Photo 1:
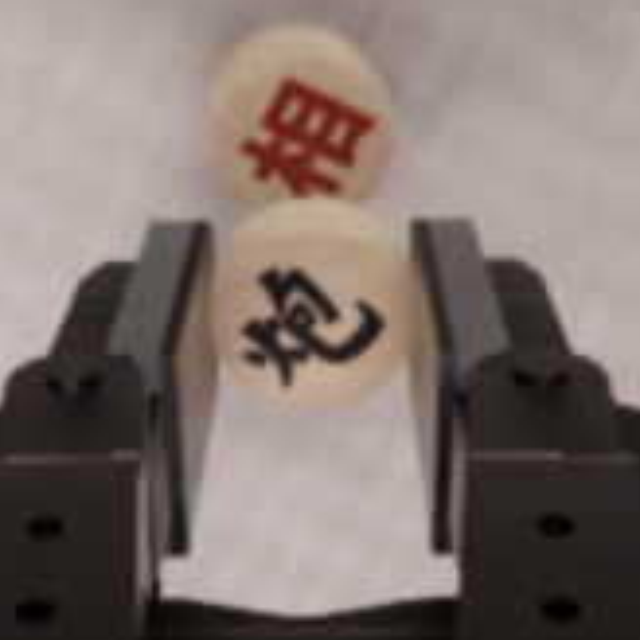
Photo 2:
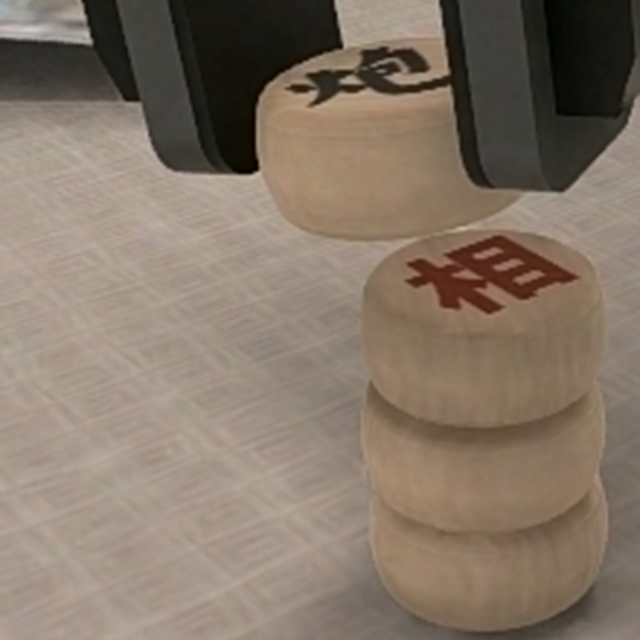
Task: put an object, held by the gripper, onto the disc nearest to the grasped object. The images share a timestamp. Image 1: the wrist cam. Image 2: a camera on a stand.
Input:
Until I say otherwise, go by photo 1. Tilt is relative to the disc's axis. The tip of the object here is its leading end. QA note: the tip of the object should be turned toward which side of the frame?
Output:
Left
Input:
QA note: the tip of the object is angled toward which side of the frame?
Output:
Right
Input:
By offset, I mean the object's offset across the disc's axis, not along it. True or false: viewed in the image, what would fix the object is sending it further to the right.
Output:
True
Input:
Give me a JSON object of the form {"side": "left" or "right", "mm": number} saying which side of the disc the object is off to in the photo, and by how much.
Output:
{"side": "left", "mm": 3.4}
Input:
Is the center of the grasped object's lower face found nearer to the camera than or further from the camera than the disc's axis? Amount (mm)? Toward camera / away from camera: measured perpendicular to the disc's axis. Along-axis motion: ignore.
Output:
Further, 12.7 mm
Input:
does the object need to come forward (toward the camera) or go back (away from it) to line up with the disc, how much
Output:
forward, 12.7 mm
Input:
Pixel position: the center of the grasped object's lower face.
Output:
(313, 285)
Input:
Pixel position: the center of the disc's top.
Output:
(304, 144)
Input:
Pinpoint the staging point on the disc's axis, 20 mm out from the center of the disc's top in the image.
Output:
(319, 196)
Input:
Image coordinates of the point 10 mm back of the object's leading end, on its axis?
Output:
(313, 321)
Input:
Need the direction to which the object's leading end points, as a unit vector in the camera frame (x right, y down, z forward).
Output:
[0.02, -0.30, 0.95]
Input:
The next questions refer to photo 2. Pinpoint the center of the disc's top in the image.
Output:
(482, 274)
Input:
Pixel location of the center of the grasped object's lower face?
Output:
(410, 190)
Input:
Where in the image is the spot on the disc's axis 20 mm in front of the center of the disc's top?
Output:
(474, 82)
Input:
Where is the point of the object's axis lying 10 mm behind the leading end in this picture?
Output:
(393, 82)
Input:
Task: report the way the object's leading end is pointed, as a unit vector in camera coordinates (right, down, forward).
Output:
[0.11, 0.92, 0.39]
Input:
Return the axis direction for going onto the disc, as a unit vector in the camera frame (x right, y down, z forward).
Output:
[0.02, 0.91, 0.42]
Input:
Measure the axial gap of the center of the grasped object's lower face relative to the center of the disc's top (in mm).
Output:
14.5 mm
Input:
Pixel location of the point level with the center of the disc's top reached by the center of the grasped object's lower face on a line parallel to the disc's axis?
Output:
(418, 335)
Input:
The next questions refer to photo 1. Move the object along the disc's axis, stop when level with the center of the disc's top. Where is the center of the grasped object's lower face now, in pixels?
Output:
(303, 242)
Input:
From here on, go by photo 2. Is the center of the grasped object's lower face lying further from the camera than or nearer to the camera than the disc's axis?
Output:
Nearer
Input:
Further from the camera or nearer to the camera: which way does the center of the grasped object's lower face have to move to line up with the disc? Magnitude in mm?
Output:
Further, 11.6 mm
